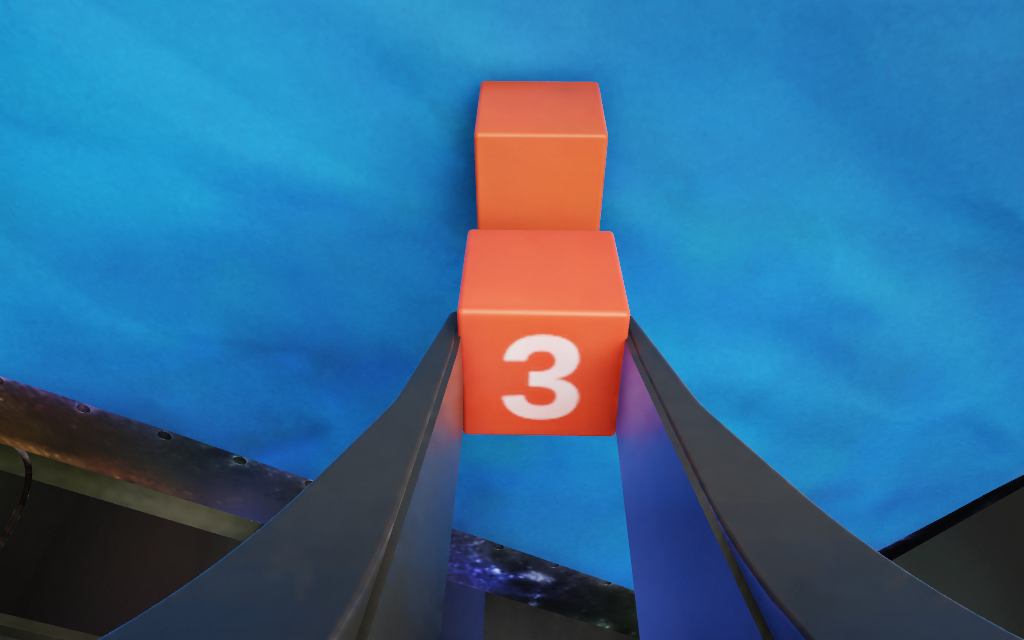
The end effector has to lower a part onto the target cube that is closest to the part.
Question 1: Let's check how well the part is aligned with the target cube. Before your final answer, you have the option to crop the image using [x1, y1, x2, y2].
[240, 70, 690, 520]
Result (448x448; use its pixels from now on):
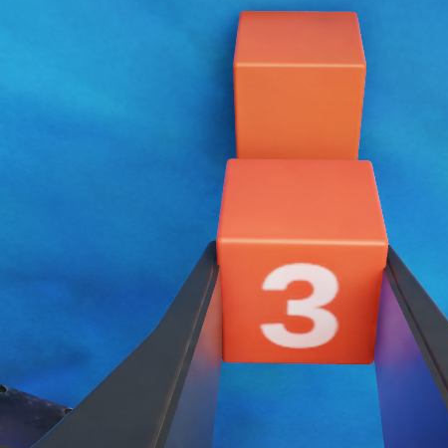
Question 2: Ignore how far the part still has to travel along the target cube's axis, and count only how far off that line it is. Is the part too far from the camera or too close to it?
Too far from the camera, by 9.2 mm.
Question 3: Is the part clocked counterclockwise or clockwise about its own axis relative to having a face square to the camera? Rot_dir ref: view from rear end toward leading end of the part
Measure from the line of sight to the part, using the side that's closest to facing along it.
Clockwise
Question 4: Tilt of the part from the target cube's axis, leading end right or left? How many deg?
Left, 0.5°
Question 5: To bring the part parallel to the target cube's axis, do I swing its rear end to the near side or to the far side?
Far side
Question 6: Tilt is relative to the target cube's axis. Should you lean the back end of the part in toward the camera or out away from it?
away
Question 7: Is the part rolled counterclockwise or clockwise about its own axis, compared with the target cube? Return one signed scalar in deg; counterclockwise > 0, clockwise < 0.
-0.2
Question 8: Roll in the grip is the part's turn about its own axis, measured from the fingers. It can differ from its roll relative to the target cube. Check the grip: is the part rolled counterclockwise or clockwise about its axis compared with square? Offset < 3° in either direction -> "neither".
neither
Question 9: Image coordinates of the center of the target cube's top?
(298, 122)
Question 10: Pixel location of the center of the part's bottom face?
(297, 218)
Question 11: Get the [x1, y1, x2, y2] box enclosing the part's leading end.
[226, 156, 372, 273]
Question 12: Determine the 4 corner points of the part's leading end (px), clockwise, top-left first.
(226, 156), (372, 158), (360, 273), (230, 272)
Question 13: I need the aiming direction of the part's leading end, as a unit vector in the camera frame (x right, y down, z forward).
[0.01, -0.58, 0.81]
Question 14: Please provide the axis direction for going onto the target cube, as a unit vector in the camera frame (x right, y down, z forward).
[0.02, -0.66, 0.76]
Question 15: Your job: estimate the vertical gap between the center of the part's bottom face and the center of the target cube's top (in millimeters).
24.5 mm
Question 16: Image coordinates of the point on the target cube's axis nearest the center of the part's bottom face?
(299, 183)
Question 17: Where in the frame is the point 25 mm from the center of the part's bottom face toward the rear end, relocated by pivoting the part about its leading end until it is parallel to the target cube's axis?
(298, 300)
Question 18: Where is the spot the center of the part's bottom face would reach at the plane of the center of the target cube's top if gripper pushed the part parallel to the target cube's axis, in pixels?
(296, 155)
